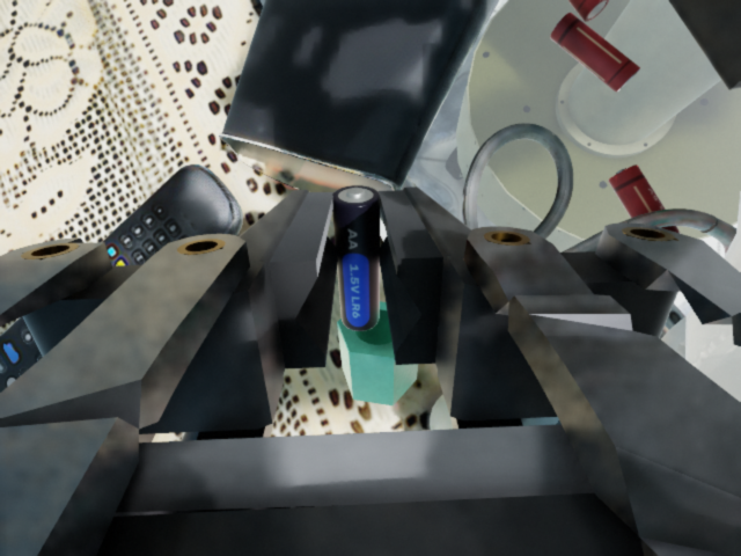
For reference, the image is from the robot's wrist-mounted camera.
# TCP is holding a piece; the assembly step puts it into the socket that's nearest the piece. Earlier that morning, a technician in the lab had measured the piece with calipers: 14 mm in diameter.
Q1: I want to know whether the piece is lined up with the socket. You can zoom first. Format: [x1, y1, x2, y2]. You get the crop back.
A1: [250, 170, 470, 390]
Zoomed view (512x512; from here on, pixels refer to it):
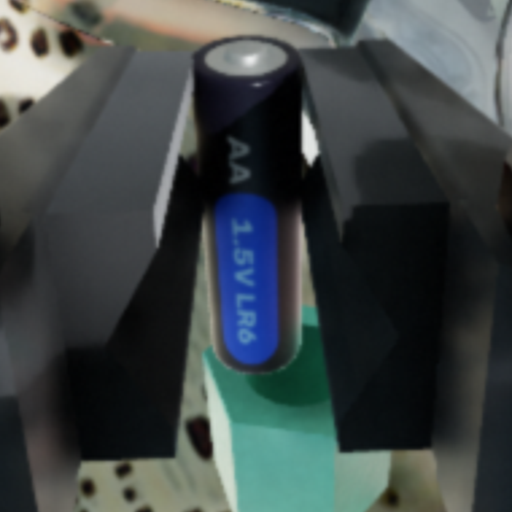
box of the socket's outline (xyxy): [242, 324, 354, 406]
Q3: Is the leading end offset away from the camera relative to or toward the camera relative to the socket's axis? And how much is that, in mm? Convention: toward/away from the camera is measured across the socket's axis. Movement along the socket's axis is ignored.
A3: toward, 2.0 mm
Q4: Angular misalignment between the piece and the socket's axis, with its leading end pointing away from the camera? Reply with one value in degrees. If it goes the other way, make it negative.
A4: -1.2
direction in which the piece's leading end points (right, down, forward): [0.01, 0.79, 0.61]
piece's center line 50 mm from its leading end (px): [245, 48]
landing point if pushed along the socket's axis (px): [258, 373]
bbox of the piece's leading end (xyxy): [212, 315, 300, 377]
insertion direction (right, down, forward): [0.02, 0.78, 0.63]
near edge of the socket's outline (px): [300, 406]
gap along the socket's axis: 6.6 mm
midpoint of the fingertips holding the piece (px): [249, 135]
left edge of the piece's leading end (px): [212, 346]
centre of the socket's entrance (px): [298, 363]
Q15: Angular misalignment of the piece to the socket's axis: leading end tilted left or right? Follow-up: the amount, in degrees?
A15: left, 0.8°
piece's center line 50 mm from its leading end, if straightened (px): [239, 52]
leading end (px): [256, 344]
